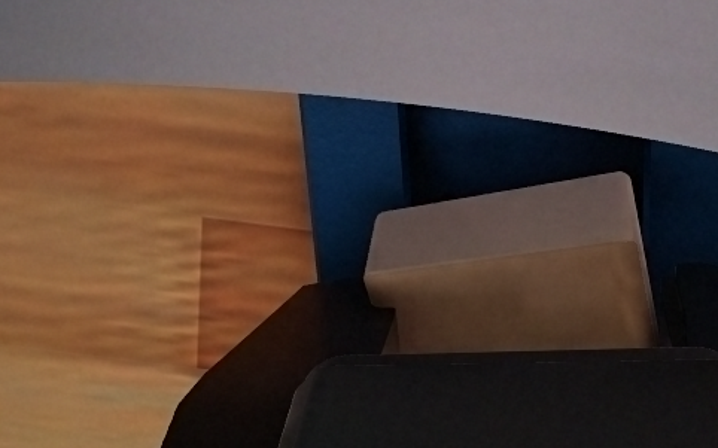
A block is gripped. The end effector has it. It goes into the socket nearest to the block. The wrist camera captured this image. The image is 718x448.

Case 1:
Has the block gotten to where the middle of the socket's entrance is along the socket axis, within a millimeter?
no
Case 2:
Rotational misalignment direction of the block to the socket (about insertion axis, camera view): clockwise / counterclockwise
counterclockwise
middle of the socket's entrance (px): (525, 166)
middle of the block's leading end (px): (524, 293)
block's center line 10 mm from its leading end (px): (524, 344)
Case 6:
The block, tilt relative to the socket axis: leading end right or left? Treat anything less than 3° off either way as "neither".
neither
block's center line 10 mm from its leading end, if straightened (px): (525, 335)
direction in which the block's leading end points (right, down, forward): [0.04, -0.52, 0.85]
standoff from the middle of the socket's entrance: 14.7 mm
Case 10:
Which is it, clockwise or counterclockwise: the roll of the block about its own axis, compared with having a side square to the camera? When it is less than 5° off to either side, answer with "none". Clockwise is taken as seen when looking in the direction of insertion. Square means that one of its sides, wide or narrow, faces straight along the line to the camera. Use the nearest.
counterclockwise
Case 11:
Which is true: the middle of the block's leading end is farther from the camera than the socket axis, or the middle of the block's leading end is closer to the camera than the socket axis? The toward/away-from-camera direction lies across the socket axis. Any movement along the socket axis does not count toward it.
farther
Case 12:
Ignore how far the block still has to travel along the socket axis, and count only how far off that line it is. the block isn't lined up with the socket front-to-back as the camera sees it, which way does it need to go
forward, toward the camera
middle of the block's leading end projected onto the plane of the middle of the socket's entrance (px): (524, 240)
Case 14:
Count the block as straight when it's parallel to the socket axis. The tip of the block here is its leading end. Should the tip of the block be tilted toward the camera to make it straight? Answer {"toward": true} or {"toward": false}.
{"toward": false}
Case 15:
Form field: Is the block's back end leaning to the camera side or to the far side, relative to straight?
The back end leans 7° to the far side.
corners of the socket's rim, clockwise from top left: (393, 50), (653, 43), (648, 273), (409, 278)
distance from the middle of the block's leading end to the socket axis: 10.5 mm
